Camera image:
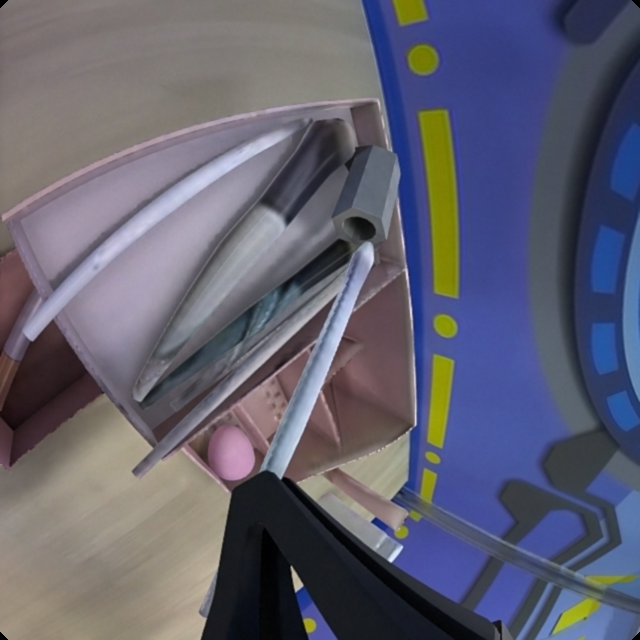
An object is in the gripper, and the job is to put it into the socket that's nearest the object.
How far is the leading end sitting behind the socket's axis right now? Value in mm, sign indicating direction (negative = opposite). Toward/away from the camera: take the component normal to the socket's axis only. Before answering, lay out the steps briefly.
Leading end at (368, 244), socket at (359, 228)
Gap along the axis ≈ 3.2 mm
Pushed straight in, it lands at (370, 239)
Its miss has a component of 7.0 px away from the viewer
Scale that way ≈ 1.56 px/mm
Offset = 7.0 / 1.56 = 4.5 mm
Answer: 4.5
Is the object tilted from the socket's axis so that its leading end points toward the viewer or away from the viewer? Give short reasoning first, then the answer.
If it were straight, the object would be seen about 51° from end-on
It's seen about 47° from end-on
Its back end leans 51 - 47 = 4° toward the viewer, so its leading end points away from the viewer
Answer: away
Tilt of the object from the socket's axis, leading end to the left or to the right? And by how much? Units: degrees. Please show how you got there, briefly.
Leading end at (368, 244)
50 mm back along its center line: (324, 349)
If it were straight, that would be at (337, 357)
The difference has a component of 14.4 px to the left
At about 2.99 px/mm, that's 14.4 / 2.99 = 4.8 mm
Its back end leans asin(4.8 / 50) = 6° that way, so its leading end points to the right
Answer: right, 6°
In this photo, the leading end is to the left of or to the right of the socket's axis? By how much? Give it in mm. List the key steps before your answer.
Leading end at (368, 244), socket at (359, 228)
Gap along the axis ≈ 3.2 mm
Pushed straight in, it lands at (370, 239)
Its miss has a component of 13.6 px to the right
Scale that way ≈ 2.42 px/mm
Offset = 13.6 / 2.42 = 5.6 mm
Answer: right, 5.6 mm
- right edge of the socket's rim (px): (375, 233)
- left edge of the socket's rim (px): (342, 224)
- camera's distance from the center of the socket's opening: 12.8 cm
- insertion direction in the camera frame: [0.28, -0.87, 0.39]
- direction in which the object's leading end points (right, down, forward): [0.37, -0.82, 0.44]
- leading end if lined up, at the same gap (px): (357, 234)
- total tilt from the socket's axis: 7°
